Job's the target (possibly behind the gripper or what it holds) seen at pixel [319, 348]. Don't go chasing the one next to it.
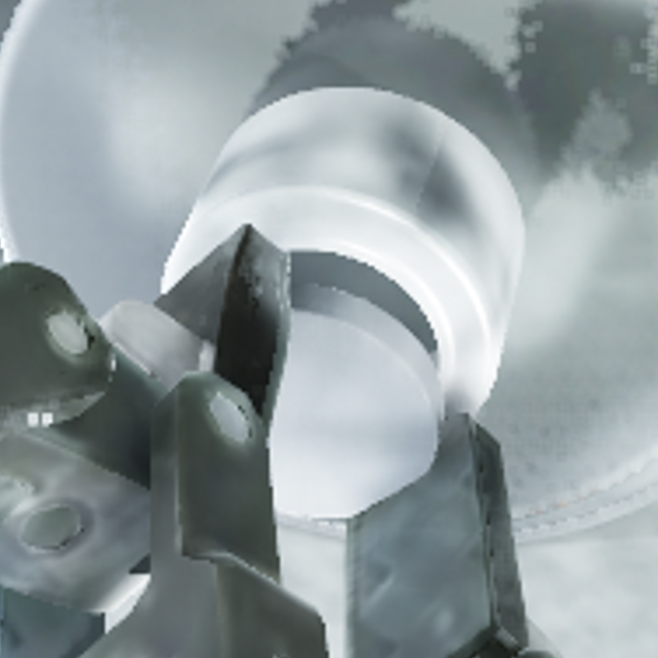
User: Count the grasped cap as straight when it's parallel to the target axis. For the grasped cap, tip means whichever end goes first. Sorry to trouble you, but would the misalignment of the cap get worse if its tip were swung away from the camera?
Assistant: No

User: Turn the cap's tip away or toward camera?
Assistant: away

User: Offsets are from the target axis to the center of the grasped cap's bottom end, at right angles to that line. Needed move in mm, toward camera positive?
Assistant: 4 mm
